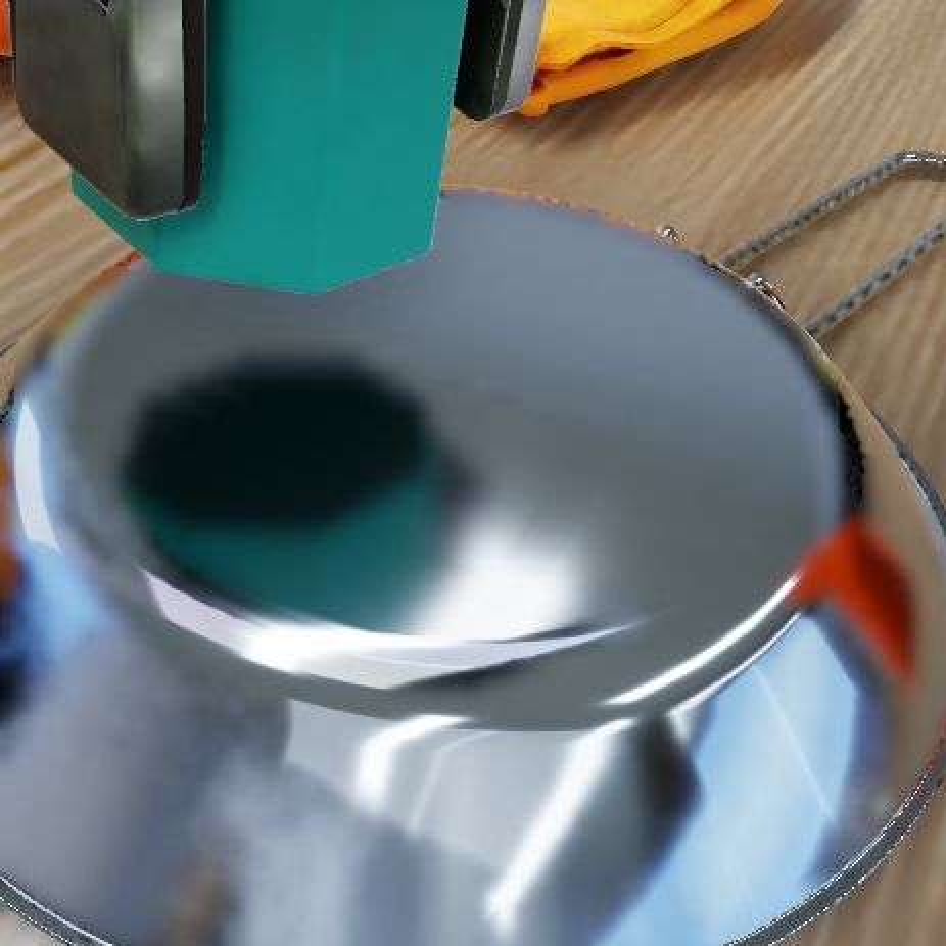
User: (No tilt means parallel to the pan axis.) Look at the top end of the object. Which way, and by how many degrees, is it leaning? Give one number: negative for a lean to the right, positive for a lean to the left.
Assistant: -5°
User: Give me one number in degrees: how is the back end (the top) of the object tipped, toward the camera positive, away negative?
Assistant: +2°
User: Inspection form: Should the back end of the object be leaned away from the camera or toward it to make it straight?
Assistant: The back end should be leaned 2° away from the camera.
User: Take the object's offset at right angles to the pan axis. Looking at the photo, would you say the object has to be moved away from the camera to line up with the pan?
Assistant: No
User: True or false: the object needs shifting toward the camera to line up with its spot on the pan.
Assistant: True
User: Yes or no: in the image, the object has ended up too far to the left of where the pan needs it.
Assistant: Yes
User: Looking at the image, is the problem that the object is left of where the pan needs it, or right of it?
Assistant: It's left of it.
